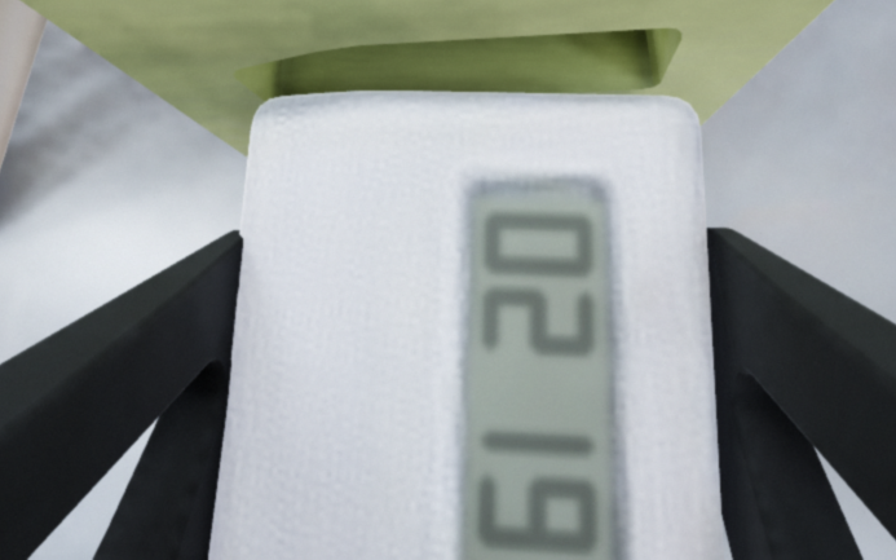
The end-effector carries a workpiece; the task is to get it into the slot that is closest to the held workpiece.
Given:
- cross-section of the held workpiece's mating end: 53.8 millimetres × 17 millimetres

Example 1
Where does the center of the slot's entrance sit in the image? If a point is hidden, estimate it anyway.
[454, 73]
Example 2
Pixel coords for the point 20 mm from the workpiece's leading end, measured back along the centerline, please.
[466, 268]
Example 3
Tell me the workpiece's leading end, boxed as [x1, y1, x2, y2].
[260, 85, 689, 124]
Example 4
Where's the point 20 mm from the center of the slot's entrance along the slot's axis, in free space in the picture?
[461, 230]
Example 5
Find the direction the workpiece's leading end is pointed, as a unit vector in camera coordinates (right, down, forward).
[0.04, -0.98, 0.20]
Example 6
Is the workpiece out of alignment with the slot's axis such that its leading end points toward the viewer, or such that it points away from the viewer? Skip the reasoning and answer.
toward
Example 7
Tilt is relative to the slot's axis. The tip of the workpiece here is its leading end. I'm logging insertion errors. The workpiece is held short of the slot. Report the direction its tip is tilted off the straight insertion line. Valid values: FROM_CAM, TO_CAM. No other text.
TO_CAM
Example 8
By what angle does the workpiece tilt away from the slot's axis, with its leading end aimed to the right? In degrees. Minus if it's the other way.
4
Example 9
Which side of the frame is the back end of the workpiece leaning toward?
Left
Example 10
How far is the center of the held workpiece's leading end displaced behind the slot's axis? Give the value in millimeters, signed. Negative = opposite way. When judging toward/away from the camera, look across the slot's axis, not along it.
0.5
